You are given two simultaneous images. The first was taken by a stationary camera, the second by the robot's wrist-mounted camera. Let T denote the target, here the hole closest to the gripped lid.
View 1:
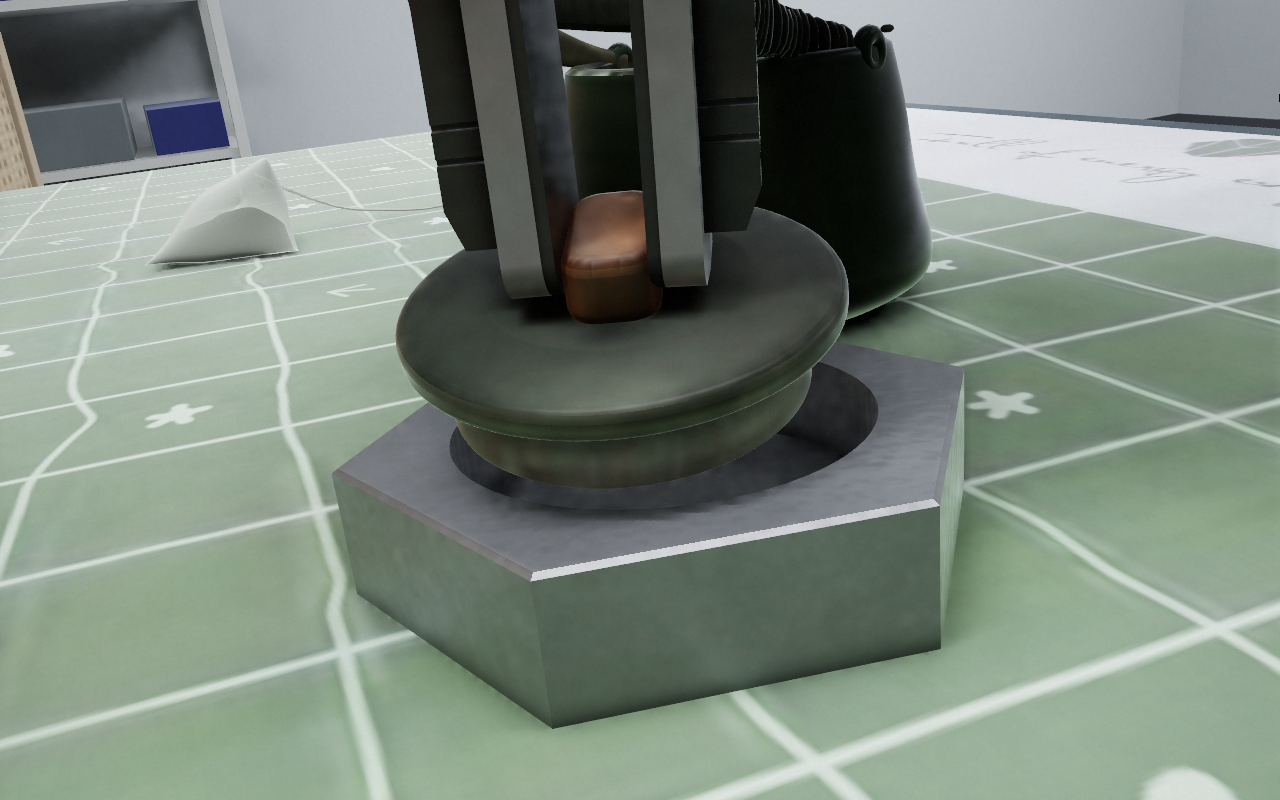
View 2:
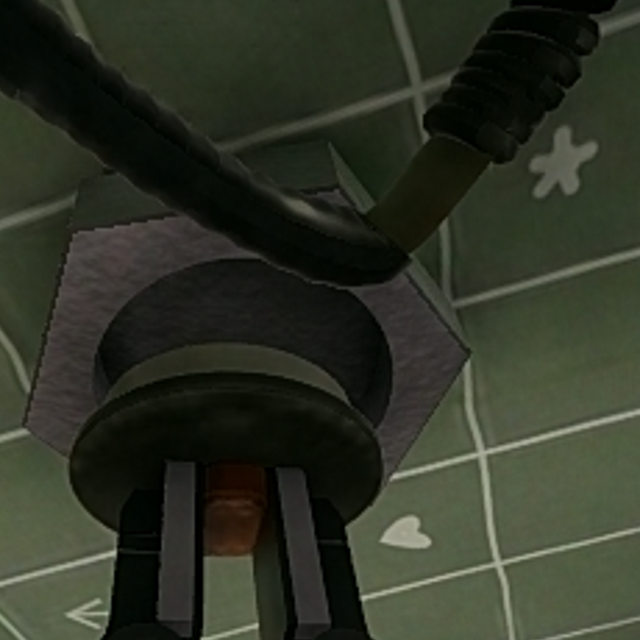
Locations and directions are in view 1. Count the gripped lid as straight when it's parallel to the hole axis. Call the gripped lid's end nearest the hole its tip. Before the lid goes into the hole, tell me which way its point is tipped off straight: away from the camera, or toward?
Away
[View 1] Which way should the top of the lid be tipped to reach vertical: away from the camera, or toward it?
away
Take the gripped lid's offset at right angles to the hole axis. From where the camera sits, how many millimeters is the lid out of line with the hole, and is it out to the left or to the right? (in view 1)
3.7 mm, to the left
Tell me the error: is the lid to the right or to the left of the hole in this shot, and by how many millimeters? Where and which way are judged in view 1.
To the left, 3.7 millimeters
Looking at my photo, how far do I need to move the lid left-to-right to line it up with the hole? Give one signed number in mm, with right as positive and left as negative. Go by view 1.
+3.7 mm
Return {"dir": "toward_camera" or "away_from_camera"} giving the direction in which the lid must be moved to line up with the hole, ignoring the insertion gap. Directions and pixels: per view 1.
{"dir": "away_from_camera"}
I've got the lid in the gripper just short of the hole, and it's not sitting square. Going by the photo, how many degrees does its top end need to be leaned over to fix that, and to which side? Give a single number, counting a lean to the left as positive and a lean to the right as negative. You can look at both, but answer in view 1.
-1.6°
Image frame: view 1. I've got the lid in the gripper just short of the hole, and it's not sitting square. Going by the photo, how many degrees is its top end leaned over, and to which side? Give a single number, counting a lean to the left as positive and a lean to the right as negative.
1.6°
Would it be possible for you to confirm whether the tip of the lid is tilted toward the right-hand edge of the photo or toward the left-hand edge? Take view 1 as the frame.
It is tilted toward the right-hand edge.
